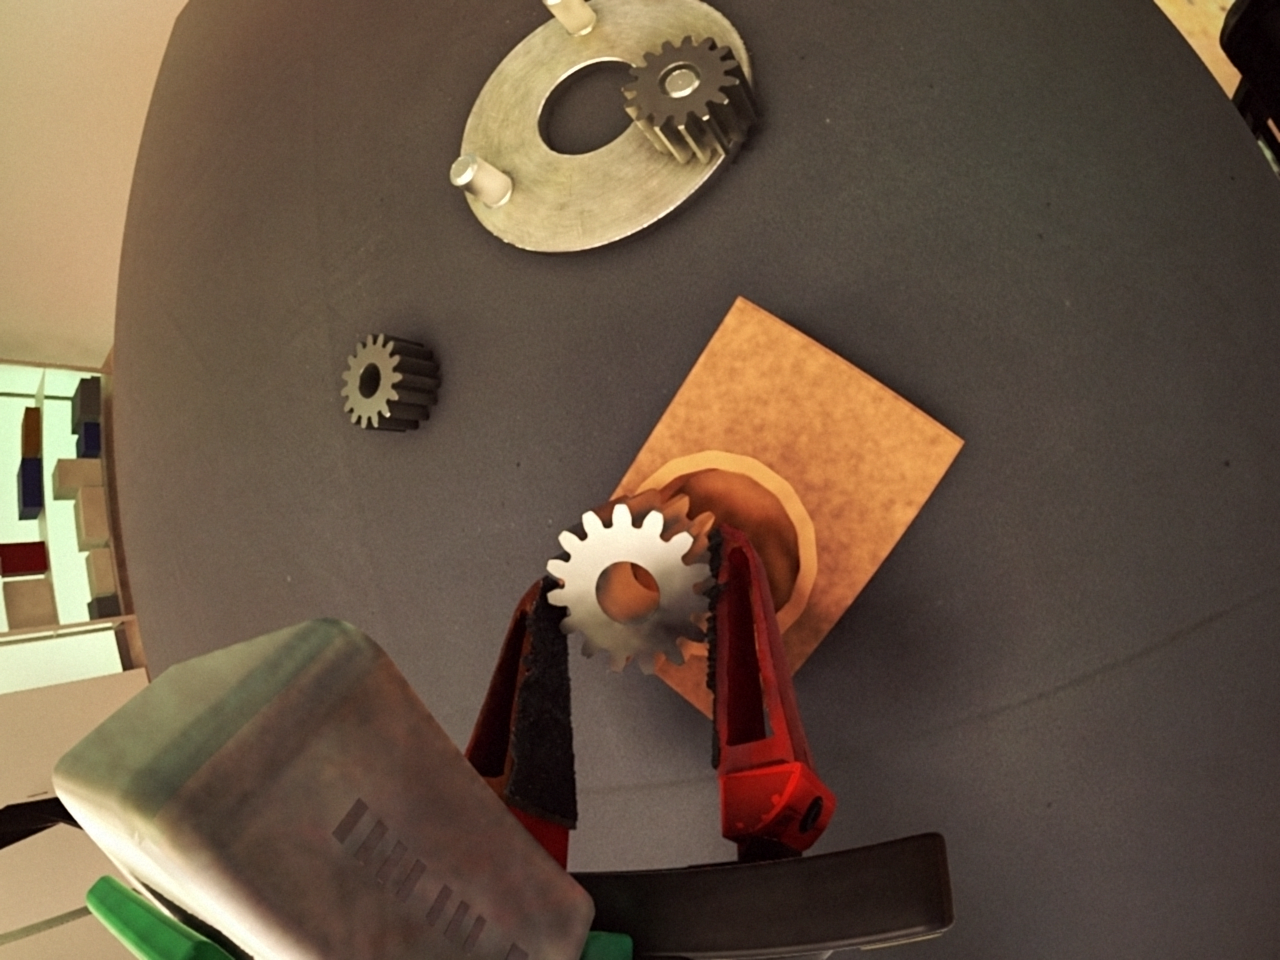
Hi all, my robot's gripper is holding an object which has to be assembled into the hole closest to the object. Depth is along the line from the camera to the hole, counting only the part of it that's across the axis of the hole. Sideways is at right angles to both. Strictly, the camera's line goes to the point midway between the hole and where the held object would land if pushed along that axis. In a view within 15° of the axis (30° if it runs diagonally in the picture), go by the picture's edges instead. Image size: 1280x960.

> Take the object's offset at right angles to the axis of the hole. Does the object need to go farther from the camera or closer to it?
Closer to the camera, by 13.8 mm.

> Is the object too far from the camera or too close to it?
Too far from the camera, by 13.8 mm.

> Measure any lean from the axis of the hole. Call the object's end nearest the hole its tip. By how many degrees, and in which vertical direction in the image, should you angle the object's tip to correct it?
8° down

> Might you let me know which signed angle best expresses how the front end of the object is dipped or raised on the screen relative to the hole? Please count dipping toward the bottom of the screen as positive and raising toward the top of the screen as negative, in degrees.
-8°

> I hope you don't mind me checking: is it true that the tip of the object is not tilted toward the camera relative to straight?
Yes

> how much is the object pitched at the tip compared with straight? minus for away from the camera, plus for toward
-2°

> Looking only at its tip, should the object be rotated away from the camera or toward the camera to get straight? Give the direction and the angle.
Toward the camera, 2°
